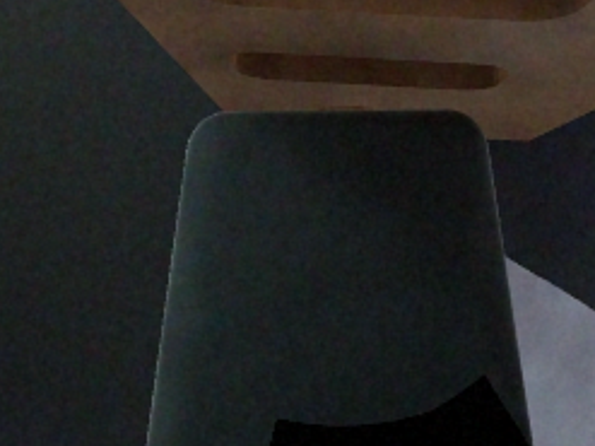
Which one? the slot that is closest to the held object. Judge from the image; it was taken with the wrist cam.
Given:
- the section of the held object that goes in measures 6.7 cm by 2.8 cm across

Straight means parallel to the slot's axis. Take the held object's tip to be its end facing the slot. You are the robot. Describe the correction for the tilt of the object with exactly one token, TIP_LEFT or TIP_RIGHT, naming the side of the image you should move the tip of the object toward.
TIP_RIGHT

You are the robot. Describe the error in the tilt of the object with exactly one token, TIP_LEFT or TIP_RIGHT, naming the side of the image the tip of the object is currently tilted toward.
TIP_LEFT

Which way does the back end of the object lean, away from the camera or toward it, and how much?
Toward the camera, 16 degrees.

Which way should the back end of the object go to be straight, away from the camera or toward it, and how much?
Away from the camera, 16 degrees.

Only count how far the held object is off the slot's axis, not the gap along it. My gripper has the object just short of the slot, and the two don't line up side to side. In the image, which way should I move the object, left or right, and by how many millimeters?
Right, 6.6 mm

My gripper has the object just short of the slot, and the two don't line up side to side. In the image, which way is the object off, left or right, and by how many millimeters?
Left, 6.6 mm
